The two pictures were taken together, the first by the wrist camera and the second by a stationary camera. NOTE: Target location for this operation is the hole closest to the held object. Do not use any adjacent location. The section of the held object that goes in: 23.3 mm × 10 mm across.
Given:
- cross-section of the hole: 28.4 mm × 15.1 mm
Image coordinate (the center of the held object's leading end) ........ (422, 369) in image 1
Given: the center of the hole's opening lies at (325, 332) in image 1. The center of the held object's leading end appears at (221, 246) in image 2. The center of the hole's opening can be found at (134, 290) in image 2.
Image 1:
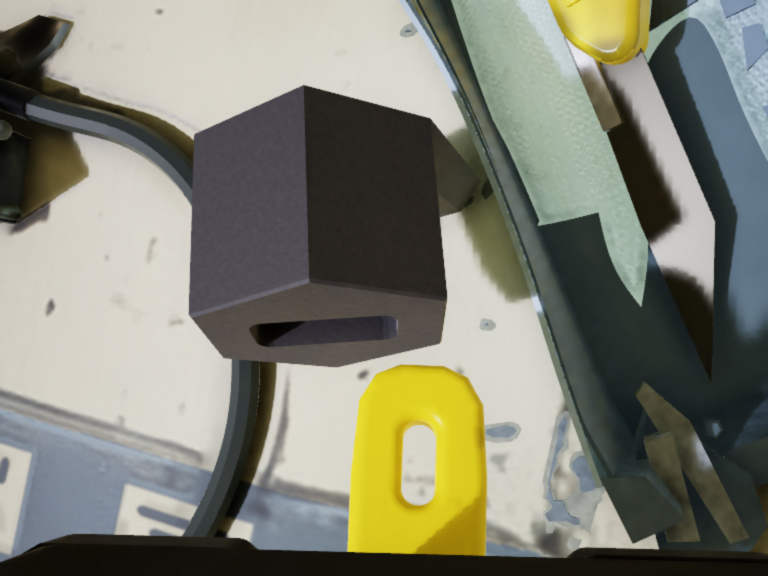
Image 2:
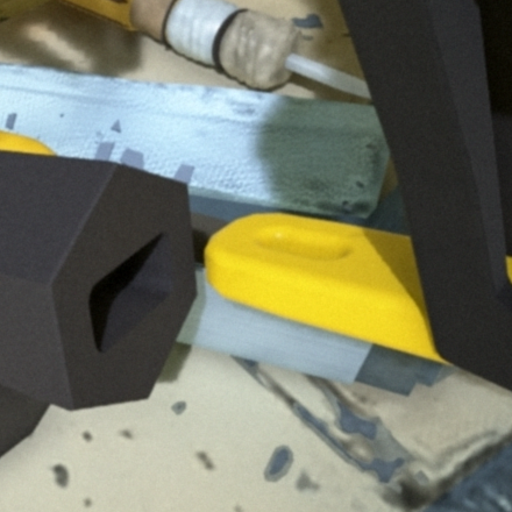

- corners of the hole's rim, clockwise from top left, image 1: (245, 324), (397, 314), (398, 338), (259, 347)
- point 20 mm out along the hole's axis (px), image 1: (329, 434)
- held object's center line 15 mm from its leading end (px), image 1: (419, 449)
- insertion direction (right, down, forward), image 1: [-0.06, -0.93, 0.36]
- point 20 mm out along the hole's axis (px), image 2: (227, 312)
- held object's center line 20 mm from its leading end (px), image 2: (314, 269)
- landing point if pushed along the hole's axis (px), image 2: (180, 239)
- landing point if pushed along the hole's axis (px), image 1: (418, 321)

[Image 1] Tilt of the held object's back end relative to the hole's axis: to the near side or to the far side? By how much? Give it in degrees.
0 degrees

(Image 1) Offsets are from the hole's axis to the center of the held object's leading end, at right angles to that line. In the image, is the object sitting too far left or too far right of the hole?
Right

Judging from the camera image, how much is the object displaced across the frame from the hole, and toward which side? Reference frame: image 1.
18.1 mm toward the right

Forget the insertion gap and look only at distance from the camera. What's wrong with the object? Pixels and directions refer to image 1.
Too close to the camera.

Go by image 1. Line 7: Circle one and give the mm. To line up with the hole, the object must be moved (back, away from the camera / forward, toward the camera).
Back, away from the camera, 3.2 mm

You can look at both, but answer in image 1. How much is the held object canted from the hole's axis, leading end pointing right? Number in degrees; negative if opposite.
6

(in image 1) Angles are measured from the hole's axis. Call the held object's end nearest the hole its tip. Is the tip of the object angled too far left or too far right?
Too far right

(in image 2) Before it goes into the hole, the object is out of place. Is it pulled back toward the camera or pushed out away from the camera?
Pushed out

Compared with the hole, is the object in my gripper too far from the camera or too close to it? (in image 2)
It's too far from the camera.

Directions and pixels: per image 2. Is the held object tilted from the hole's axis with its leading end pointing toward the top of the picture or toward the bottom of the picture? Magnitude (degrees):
up, 3 degrees

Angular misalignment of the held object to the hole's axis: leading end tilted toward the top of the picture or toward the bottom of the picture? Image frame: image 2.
up

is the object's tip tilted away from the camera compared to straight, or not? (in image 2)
yes

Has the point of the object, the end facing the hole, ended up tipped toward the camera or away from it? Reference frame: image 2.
Away from it
